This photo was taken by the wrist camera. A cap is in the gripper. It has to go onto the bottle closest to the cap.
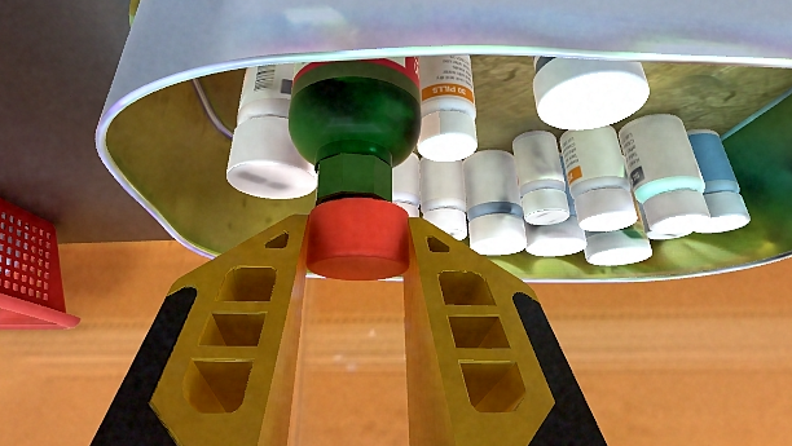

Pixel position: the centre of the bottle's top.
(353, 206)

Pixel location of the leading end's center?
(359, 215)

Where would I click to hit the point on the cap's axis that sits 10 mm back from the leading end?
(358, 251)

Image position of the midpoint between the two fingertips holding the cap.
(357, 224)

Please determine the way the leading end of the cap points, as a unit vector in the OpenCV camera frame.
[0.00, -0.85, 0.52]

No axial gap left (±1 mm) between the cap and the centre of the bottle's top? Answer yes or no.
No

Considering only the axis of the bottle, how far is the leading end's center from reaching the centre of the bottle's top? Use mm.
2.6 mm

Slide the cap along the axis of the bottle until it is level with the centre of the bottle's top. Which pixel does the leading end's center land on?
(359, 206)

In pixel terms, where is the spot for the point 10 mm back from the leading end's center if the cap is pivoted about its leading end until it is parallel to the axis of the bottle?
(358, 251)

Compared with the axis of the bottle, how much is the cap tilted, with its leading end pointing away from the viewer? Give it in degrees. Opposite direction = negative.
0

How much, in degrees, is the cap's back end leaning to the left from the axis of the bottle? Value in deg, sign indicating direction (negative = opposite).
0
